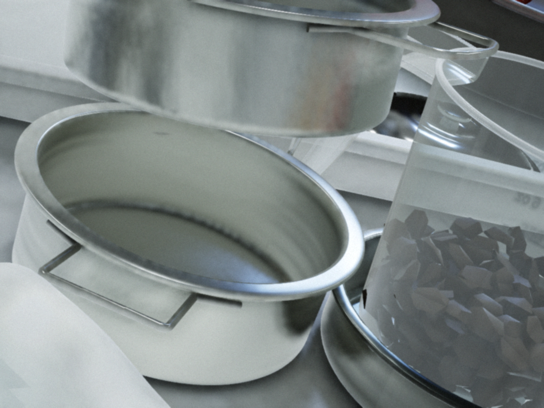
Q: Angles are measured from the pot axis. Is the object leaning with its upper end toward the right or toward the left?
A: Its upper end is leaning toward the left.

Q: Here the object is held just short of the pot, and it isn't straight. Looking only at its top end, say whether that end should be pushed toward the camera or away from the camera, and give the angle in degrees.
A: Toward the camera, 6°

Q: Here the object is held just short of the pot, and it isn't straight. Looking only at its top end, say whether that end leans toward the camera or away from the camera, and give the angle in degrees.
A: Away from the camera, 6°

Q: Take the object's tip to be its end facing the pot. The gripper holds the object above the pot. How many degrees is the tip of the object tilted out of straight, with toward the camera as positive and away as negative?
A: +6°

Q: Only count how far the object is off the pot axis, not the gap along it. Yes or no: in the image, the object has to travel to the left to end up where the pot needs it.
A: No

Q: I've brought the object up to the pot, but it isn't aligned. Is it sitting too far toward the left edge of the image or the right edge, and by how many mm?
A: The left edge, 1.1 mm

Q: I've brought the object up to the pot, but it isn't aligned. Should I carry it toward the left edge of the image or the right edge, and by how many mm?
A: The right edge, 1.1 mm
